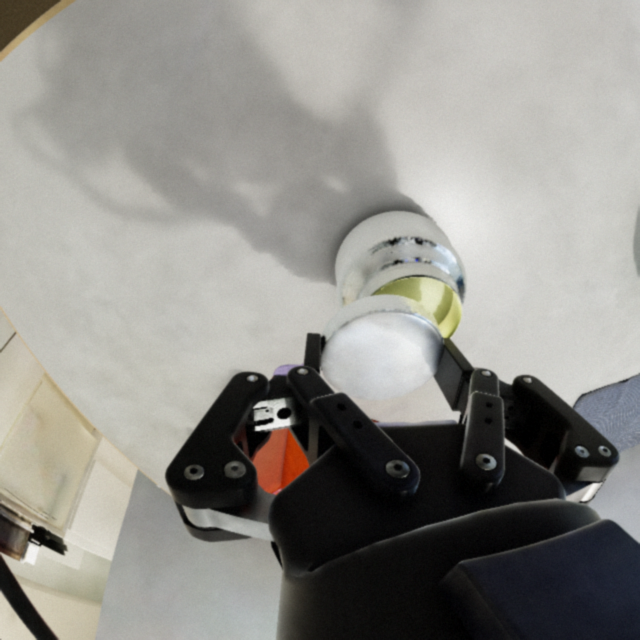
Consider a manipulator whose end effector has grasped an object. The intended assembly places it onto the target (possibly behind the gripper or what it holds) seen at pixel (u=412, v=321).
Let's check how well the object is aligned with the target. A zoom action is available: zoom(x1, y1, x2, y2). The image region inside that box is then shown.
zoom(250, 220, 530, 500)
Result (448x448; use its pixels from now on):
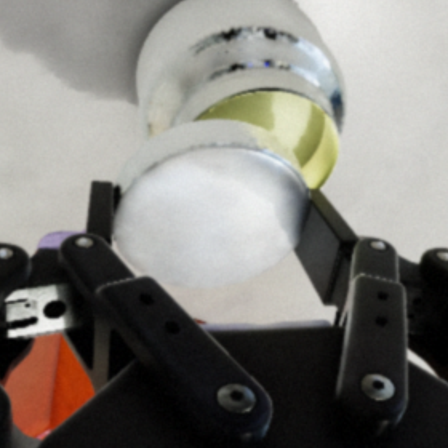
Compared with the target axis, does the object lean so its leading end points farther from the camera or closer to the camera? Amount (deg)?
farther, 1.2°
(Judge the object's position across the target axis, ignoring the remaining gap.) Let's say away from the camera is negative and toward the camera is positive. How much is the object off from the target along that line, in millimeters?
-3.0 mm
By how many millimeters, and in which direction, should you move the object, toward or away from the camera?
3.0 mm toward the camera
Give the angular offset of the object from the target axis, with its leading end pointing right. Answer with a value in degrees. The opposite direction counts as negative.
-1.2
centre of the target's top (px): (259, 162)
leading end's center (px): (208, 200)
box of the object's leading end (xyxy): [111, 118, 302, 263]
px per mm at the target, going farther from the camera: 2.2
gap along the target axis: 9.3 mm
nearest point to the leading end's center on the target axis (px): (264, 180)
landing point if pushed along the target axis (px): (205, 181)
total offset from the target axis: 19.5 mm
